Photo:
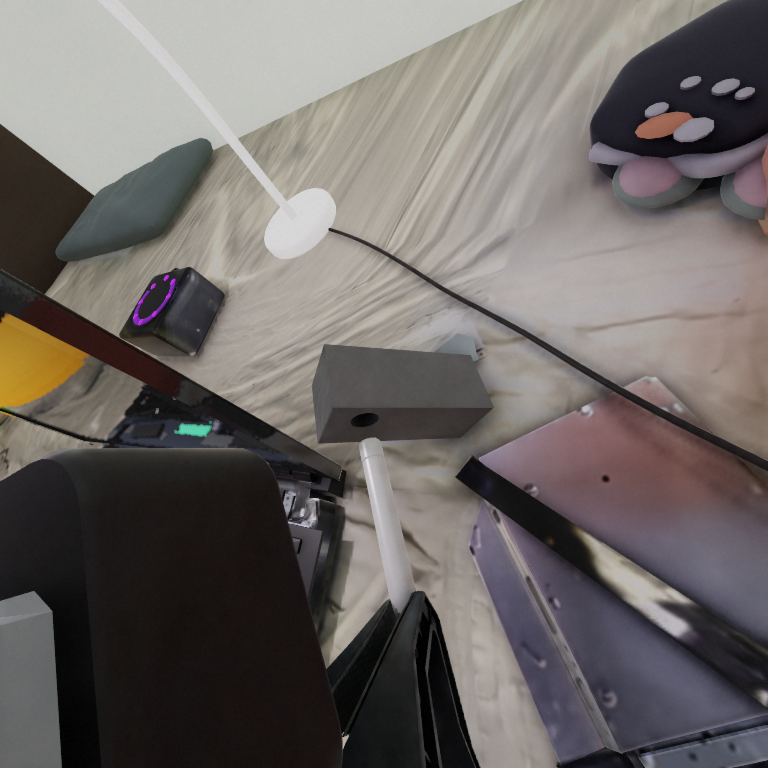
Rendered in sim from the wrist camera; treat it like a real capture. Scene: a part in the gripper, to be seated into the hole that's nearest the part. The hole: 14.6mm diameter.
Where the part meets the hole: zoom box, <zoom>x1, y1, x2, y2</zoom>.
<zoom>290, 360, 430, 500</zoom>
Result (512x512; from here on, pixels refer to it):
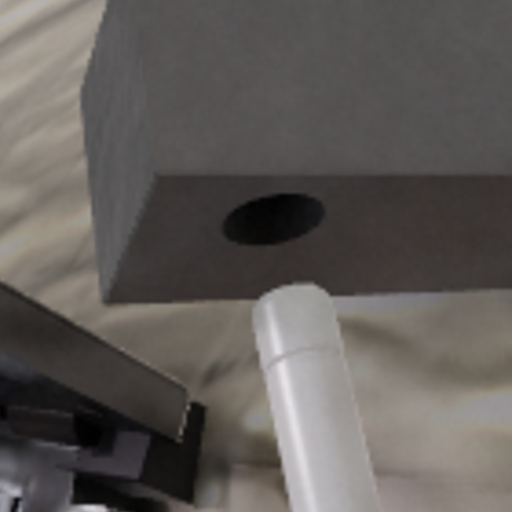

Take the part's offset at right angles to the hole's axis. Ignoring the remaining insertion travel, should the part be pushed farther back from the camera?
Yes.
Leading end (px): (289, 296)
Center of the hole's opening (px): (273, 220)
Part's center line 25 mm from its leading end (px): (331, 487)
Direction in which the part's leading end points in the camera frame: [-0.22, -0.82, 0.52]

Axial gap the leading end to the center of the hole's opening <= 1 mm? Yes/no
No
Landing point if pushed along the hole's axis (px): (271, 203)
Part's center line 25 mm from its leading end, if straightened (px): (326, 486)
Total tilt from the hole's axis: 2°
